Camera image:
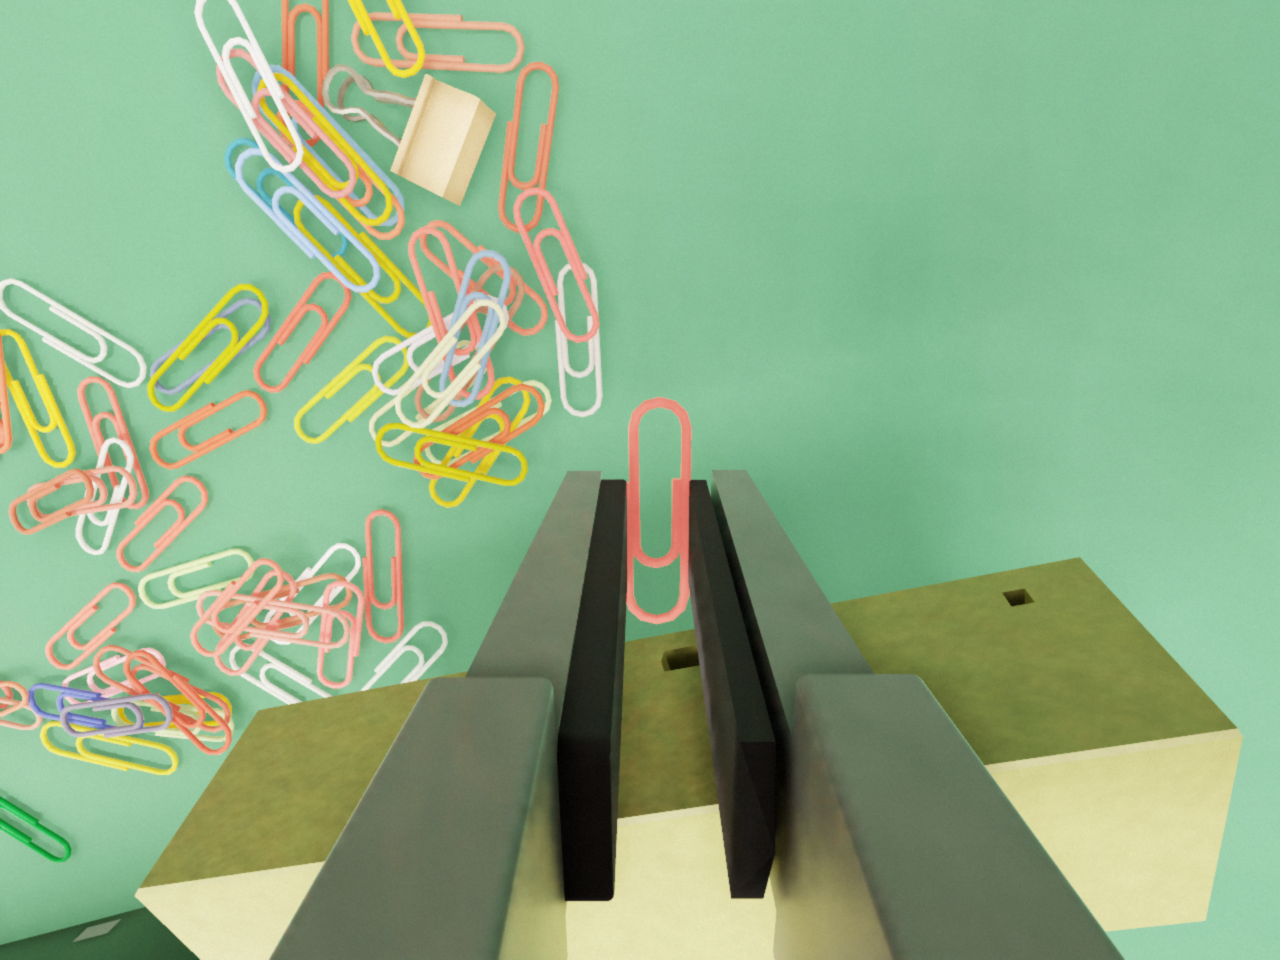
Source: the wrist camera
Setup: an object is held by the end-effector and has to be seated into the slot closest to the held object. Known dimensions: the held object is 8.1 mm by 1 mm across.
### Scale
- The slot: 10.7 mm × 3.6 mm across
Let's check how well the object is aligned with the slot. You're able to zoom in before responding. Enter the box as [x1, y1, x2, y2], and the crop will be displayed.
[360, 380, 790, 810]
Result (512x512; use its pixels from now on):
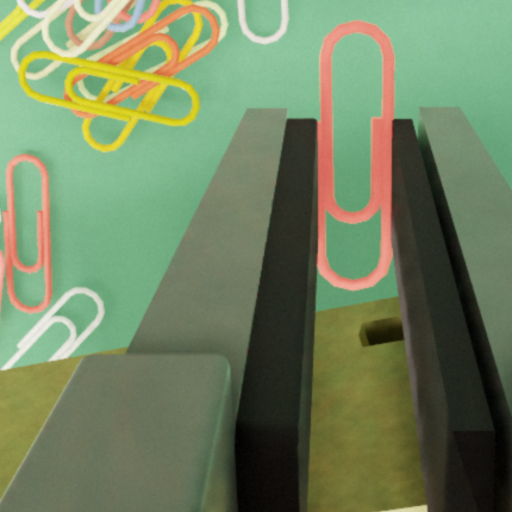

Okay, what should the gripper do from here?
Tilt the object's tail end 16.4 degrees left and 14.7 degrees to the near side, pivoting on its leading end. Turn it 2.9 degrees clockwise, as seen from its tail end. Move the object 0.0043 m right. Then guide it straight in.

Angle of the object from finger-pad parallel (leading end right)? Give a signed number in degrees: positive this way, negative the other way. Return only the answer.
0.4

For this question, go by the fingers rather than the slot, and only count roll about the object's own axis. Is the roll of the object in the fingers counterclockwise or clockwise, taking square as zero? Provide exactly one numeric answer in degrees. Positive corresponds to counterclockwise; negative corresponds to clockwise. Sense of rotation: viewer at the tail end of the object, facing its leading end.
-1.1
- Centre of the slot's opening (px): (407, 326)
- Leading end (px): (353, 290)
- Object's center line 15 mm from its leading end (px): (352, 148)
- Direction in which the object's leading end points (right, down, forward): [0.01, 0.98, 0.20]
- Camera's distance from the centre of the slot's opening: 8.9 cm
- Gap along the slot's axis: 0.0061 m
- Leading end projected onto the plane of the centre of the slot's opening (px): (367, 334)
